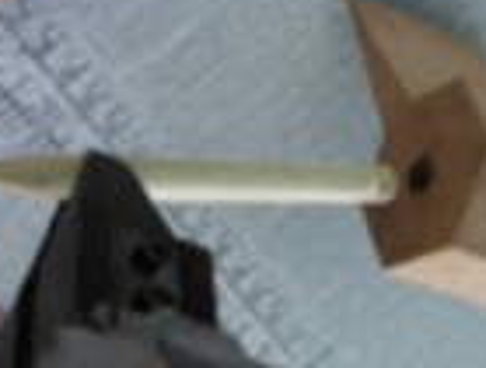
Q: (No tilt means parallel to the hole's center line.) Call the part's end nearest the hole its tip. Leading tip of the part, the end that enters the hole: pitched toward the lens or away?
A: Away

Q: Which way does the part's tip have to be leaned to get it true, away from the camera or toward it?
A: Toward

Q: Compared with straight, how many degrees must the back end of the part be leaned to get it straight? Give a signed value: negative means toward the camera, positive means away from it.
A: +25°

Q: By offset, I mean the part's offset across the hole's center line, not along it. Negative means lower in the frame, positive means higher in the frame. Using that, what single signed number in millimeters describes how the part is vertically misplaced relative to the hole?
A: -4.7 mm

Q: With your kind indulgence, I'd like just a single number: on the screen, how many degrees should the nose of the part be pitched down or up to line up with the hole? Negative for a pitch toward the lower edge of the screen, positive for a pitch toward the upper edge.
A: -10°

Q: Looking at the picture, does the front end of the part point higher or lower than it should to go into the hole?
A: higher
